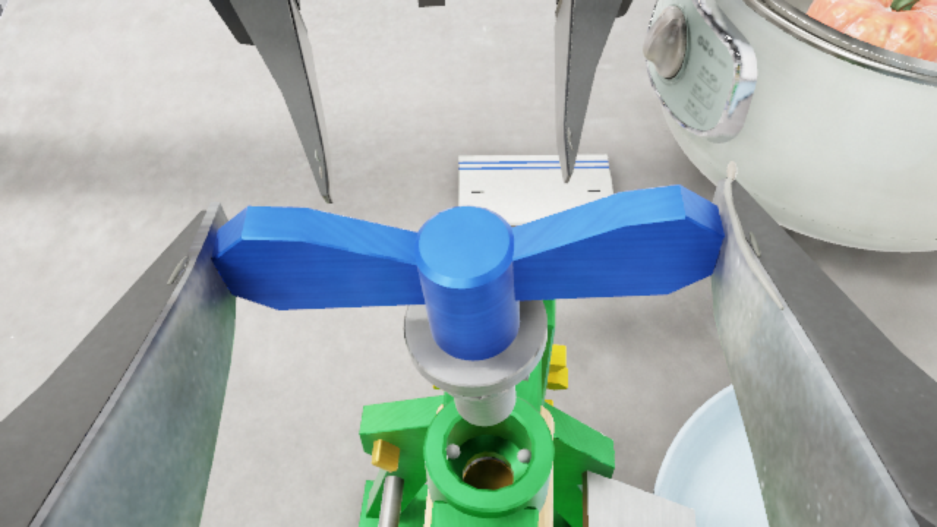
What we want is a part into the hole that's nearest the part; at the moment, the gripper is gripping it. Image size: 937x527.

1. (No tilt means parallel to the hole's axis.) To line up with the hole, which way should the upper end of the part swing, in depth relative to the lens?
Away from the lens
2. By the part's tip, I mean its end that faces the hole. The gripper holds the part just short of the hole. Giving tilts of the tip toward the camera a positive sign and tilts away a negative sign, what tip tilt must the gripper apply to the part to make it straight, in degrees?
+2°
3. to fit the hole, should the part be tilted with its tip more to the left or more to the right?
left
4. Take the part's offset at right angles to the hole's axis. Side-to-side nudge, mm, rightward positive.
1 mm
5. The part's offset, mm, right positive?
-1 mm
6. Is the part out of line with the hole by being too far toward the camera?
Yes
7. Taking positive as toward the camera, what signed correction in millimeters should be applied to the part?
-3 mm
